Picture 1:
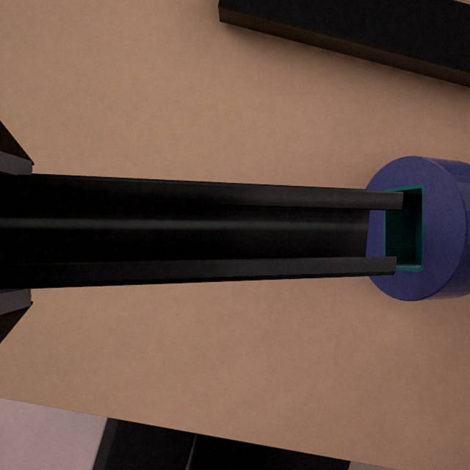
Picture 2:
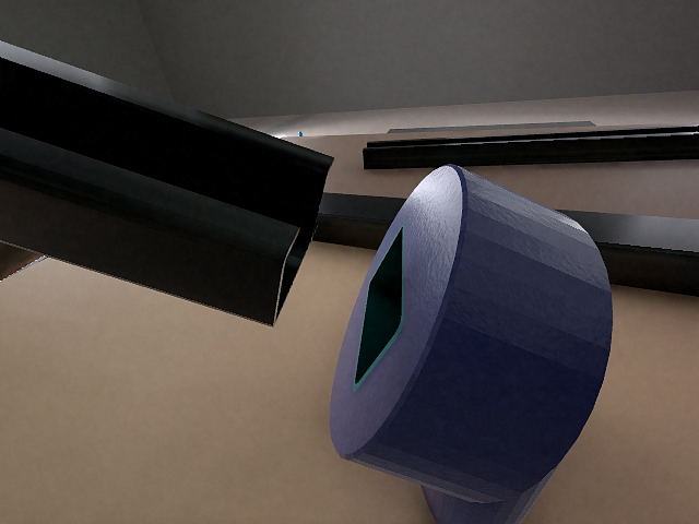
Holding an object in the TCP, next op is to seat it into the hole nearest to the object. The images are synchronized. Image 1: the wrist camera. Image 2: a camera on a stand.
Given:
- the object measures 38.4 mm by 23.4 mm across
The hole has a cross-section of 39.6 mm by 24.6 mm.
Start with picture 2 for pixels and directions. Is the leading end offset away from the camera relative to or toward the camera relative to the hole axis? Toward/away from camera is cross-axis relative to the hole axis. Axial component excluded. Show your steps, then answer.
Picture 2: leading end at (306, 237), hole at (380, 298)
Picture 1: leading end at (382, 231), hole at (402, 228)
Let g be the gap along the axis, d the offset away from picture 2's camera, and s the offset downward in picture 2
s ≈ -7.0 mm
In picture 2 it looks 21.2 mm out along the axis: 0.97 g + 0.23 d + 0.01 s = 21.2
In picture 1 it looks 1.5 mm across the axis (down is positive): -0.77 d + 0.64 s = 1.5
Solving: g = 23.8 mm, d = -7.8 mm
Final answer: Toward
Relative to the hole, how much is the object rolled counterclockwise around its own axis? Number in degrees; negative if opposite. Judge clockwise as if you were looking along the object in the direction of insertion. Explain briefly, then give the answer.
Across its leading end, its midline runs from (299, 269) to (315, 196)
Matched to the hole, that would run from (297, 274) to (317, 192)
So it's rolled about 9° clockwise
Final answer: -9
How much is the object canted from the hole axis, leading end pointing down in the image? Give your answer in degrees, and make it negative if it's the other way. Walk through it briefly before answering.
Leading end at (306, 237)
50 mm back along its center line: (93, 166)
If it were straight, that would be at (91, 149)
The difference has a component of 14.8 px down in the image
At about 4.52 px/mm, that's 14.8 / 4.52 = 3.3 mm
Its back end leans asin(3.3 / 50) = 4° that way, so its leading end points up in the image
Final answer: -4
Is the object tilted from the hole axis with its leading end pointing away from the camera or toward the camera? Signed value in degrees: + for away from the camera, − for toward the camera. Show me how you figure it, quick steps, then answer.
Leading end at (306, 237)
50 mm back along its center line: (93, 166)
If it were straight, that would be at (91, 149)
The difference has a component of 7.7 px away from the camera
At about 3.72 px/mm, that's 7.7 / 3.72 = 2.1 mm
Its back end leans asin(2.1 / 50) = 2° that way, so its leading end points toward the camera
Final answer: -2
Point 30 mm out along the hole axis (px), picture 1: (356, 227)
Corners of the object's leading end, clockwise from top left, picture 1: (370, 189), (403, 192), (394, 276), (362, 266)
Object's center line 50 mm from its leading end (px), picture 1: (287, 230)
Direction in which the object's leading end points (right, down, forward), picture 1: [0.93, 0.00, 0.36]
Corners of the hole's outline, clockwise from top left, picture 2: (402, 225), (401, 325), (353, 388), (369, 283)
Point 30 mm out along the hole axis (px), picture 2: (274, 255)
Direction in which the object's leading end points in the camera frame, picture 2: [0.95, 0.31, 0.06]
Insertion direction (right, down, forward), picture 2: [0.92, 0.37, 0.10]
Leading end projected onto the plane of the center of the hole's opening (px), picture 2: (398, 275)
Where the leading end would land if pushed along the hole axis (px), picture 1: (418, 232)
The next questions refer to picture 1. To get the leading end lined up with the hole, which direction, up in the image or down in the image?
Up
